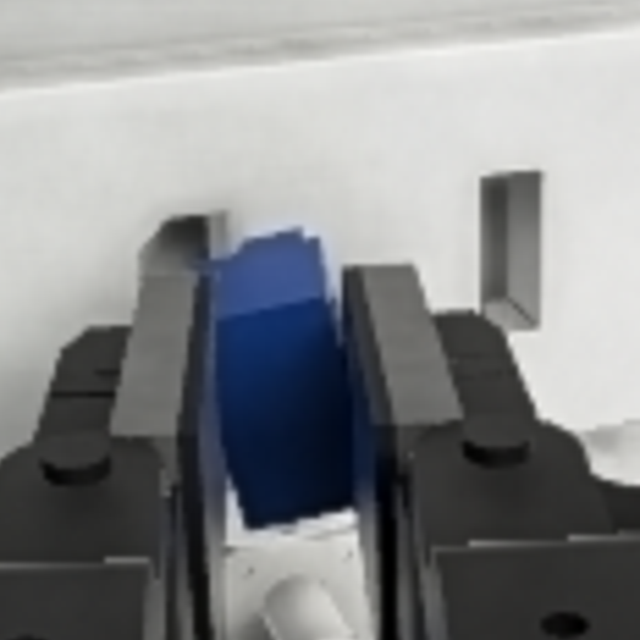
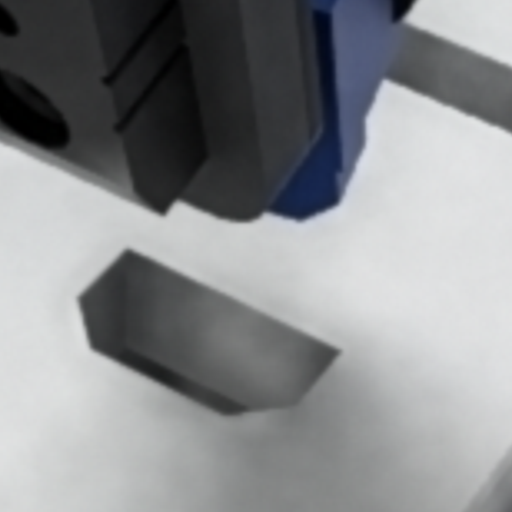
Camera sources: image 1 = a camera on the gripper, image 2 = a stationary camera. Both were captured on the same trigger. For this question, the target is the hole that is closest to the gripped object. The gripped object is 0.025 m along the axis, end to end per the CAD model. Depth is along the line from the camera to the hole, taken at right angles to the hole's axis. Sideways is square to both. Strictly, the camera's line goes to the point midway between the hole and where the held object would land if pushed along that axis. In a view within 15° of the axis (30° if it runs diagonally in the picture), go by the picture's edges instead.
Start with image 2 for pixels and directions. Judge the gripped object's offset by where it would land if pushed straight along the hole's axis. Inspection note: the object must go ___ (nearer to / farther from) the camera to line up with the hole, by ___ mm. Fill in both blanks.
Nearer to, 7.8 mm
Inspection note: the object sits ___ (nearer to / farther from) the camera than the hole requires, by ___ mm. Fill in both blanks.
Farther from, 7.8 mm
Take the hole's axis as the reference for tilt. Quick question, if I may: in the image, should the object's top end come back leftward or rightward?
It should come back 7° rightward.
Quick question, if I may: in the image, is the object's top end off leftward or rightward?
It is off 7° leftward.
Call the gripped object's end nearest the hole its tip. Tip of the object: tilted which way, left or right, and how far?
7° to the right
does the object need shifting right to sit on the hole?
no
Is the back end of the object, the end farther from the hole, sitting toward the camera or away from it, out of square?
Toward the camera
